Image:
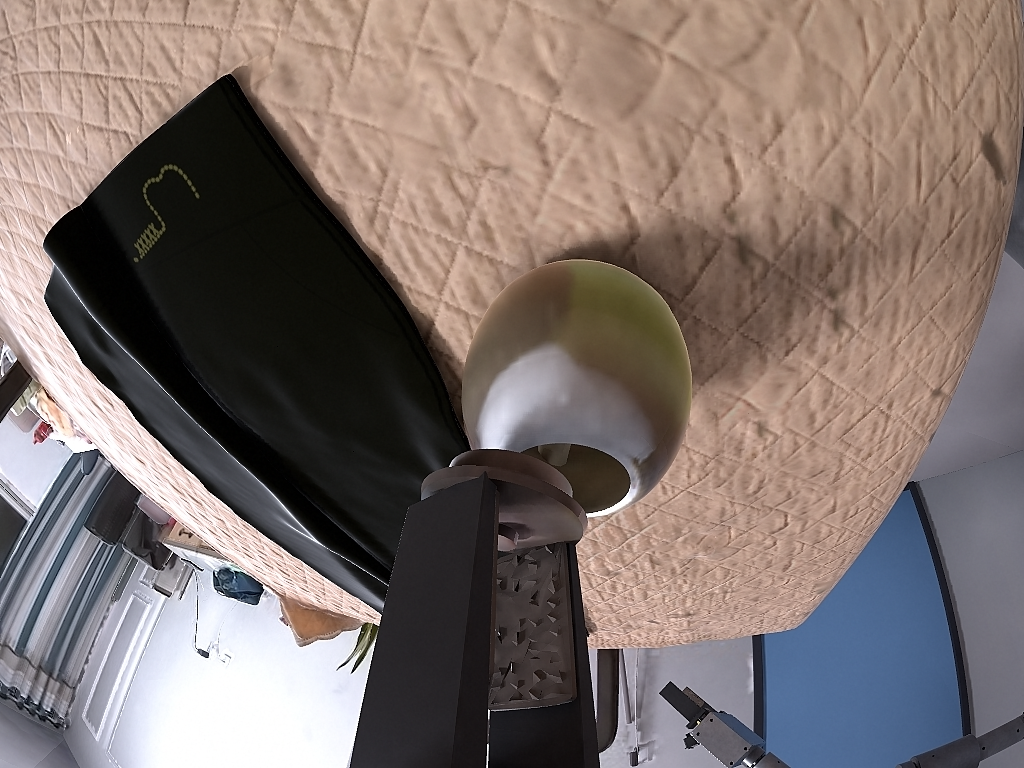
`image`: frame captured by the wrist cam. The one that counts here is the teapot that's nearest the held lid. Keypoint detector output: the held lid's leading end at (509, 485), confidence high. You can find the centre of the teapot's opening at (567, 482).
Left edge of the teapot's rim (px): (504, 473)
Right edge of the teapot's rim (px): (629, 491)
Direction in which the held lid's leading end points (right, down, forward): [0.21, -0.71, 0.67]
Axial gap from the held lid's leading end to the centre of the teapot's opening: 11.5 mm
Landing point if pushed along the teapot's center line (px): (516, 453)
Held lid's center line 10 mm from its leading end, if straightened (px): (503, 516)
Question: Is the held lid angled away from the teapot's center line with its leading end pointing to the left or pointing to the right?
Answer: Right
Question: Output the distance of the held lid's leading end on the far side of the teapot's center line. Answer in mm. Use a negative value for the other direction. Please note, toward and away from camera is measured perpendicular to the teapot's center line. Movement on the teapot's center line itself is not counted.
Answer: -11.2
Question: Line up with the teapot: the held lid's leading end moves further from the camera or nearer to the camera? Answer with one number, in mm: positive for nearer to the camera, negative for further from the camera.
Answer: -11.2
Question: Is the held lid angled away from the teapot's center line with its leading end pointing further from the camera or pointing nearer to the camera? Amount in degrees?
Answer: Nearer, 3°
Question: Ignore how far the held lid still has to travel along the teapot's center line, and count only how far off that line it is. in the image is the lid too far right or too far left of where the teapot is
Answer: too far left
